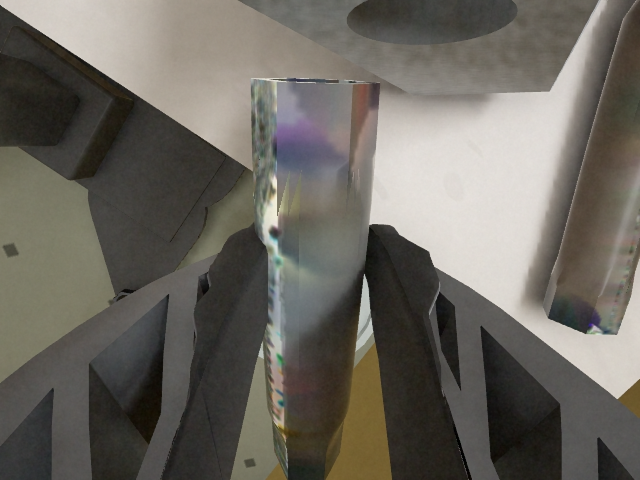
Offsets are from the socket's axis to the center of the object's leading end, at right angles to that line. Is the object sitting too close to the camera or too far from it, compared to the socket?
Too close
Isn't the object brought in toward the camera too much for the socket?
Yes
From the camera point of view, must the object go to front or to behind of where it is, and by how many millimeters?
To behind, 2 mm
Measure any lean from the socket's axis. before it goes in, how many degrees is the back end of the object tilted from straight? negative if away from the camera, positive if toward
-11.5°
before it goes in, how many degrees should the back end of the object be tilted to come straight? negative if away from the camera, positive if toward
+11.5°
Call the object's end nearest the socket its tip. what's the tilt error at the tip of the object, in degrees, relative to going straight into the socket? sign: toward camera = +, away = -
+11.5°
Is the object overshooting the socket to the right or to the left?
left
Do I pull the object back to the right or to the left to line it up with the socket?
right
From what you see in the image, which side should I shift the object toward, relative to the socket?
The right
